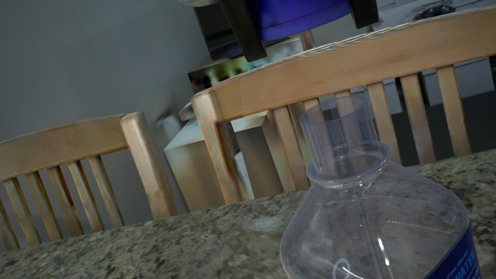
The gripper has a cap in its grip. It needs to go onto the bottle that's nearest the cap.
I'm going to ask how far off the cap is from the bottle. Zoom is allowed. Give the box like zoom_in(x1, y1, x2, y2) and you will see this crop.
zoom_in(190, 0, 450, 260)
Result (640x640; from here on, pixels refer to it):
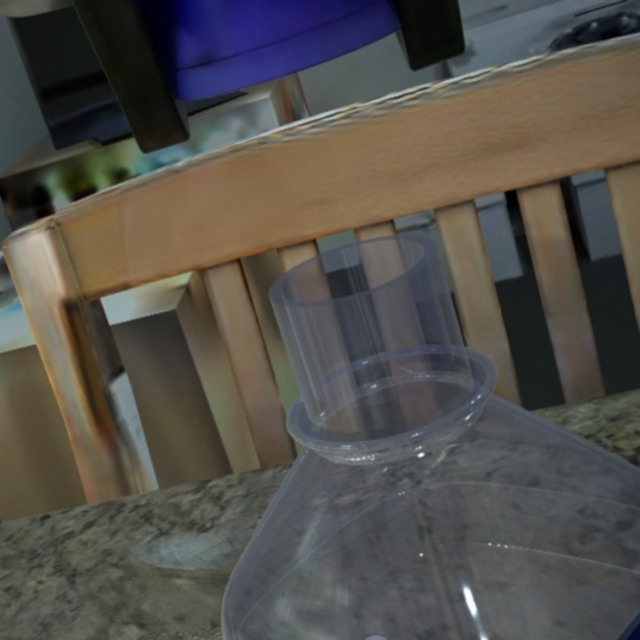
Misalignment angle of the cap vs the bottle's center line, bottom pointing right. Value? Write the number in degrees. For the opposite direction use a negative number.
0
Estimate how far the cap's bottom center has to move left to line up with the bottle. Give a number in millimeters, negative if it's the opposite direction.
0.1
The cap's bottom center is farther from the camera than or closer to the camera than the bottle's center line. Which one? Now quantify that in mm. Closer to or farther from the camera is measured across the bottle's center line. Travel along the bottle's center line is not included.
closer, 9.4 mm
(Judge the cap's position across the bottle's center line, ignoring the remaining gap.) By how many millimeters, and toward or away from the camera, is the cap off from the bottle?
9.4 mm toward the camera.
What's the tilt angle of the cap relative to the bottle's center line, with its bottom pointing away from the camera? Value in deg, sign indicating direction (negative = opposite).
-2
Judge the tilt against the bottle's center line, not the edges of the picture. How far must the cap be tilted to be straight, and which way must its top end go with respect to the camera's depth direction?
2 degrees, top end toward the camera
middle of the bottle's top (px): (351, 269)
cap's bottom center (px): (289, 60)
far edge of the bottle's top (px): (344, 245)
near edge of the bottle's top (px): (359, 297)
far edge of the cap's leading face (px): (285, 49)
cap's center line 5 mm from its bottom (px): (277, 23)
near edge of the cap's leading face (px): (293, 74)
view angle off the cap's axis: 84 deg
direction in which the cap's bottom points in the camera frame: [0.32, 0.90, 0.28]
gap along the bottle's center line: 33.0 mm
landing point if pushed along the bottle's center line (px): (358, 289)
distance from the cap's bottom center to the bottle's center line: 9.4 mm
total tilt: 2 deg
